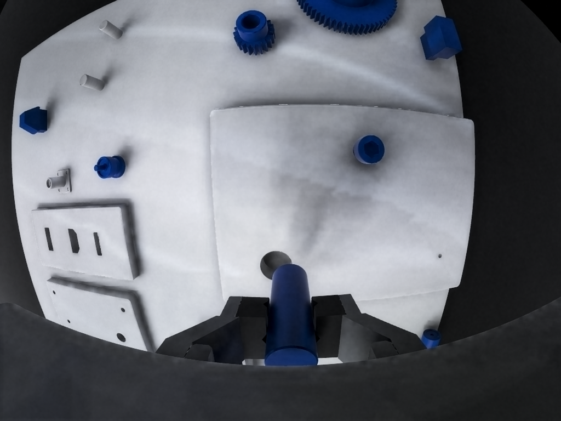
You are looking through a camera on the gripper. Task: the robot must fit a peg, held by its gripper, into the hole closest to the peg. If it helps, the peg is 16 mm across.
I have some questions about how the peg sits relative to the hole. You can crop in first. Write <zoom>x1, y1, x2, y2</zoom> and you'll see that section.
<zoom>190, 230, 370, 410</zoom>
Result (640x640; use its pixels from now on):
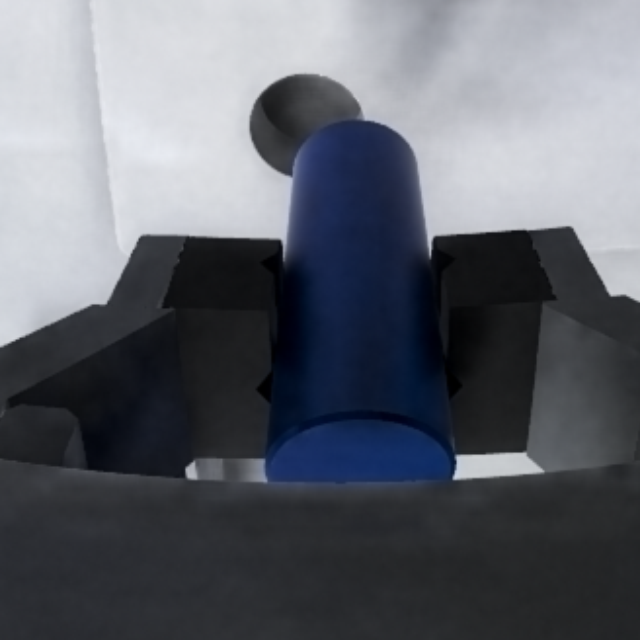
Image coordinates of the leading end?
(355,171)
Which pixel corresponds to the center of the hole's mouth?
(307,127)
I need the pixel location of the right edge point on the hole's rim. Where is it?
(365,131)
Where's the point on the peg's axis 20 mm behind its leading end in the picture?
(357,267)
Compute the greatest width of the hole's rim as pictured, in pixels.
115
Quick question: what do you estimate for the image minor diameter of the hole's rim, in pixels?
104
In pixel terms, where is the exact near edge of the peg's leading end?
(359,117)
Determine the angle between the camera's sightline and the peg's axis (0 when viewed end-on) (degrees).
32
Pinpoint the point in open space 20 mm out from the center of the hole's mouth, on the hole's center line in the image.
(299,190)
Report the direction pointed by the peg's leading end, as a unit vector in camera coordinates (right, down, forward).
[0.02, -0.29, 0.96]
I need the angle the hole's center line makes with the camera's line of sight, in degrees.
24
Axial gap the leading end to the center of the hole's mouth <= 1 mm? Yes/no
no
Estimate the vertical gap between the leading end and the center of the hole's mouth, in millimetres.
16.1
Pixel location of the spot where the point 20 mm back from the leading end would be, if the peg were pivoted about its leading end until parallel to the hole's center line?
(356,252)
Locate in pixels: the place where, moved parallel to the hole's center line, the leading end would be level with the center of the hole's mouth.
(355,123)
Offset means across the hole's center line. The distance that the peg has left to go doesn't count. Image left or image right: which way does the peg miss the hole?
Image right
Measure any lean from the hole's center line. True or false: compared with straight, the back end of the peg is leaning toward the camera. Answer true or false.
false
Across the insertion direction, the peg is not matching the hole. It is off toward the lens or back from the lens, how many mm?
Toward the lens, 1.2 mm.
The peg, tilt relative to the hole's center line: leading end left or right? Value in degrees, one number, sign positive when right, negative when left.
-1
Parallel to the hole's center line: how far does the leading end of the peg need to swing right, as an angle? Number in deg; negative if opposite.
1
